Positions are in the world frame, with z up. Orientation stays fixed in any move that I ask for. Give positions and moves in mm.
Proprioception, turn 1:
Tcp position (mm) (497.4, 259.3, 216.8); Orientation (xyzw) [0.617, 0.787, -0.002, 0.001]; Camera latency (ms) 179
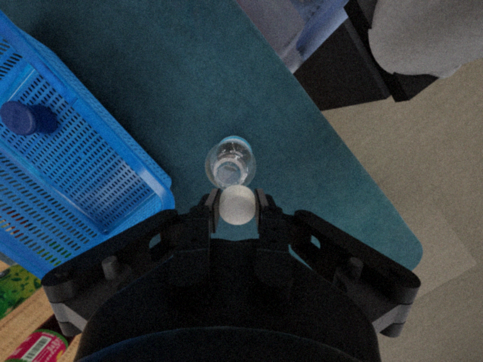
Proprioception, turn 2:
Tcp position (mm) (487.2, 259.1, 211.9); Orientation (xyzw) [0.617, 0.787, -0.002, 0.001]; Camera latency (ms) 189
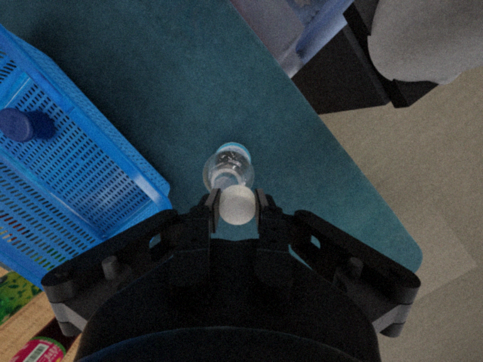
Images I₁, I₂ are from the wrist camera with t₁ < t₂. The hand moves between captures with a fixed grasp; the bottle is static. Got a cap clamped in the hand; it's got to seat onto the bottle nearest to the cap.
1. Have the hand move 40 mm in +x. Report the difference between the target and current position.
(40.0, 0.0, 0.0)
